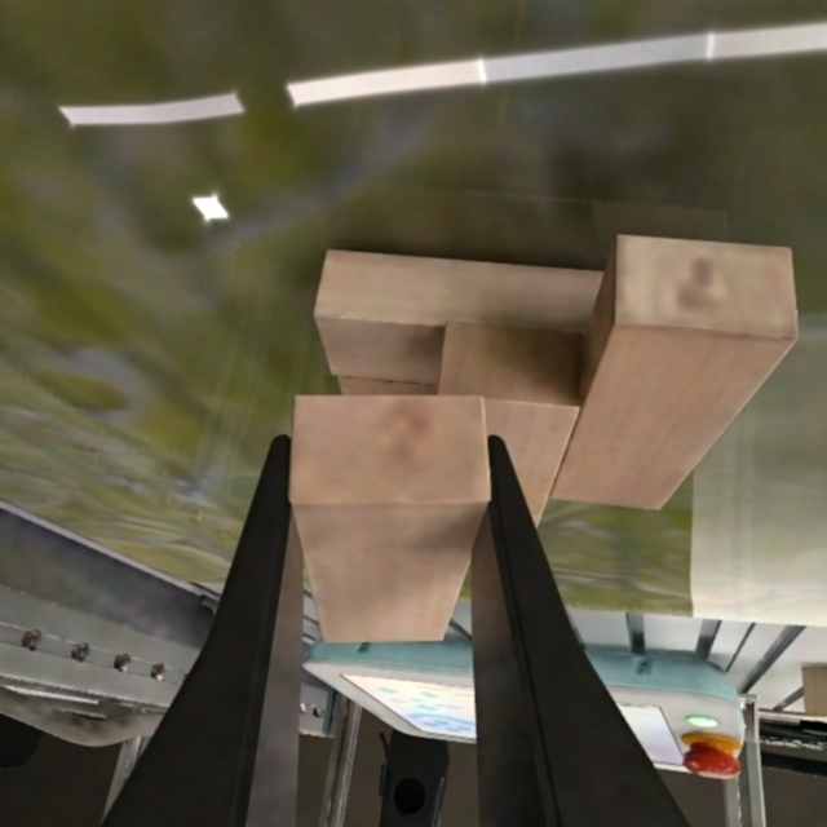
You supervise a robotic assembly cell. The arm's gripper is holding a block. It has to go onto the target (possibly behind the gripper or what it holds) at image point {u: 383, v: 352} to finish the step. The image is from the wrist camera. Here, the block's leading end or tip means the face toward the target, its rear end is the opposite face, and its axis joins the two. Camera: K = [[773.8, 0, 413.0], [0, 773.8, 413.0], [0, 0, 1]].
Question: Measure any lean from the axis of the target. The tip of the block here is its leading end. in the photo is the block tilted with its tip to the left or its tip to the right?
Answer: left

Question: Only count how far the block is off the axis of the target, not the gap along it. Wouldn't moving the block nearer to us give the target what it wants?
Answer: No

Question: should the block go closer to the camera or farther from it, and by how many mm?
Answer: farther from the camera, 8 mm

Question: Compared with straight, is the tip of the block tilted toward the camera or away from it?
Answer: The tip is tilted 5° away from the camera.

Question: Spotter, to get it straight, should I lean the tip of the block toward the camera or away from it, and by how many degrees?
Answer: Toward the camera, 5°

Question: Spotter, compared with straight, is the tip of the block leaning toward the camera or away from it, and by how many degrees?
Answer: Away from the camera, 5°

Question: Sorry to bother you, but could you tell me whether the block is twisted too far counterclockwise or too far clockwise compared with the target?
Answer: Clockwise

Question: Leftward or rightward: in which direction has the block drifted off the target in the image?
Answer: Rightward

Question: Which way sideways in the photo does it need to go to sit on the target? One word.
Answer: left

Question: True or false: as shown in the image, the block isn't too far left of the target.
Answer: True
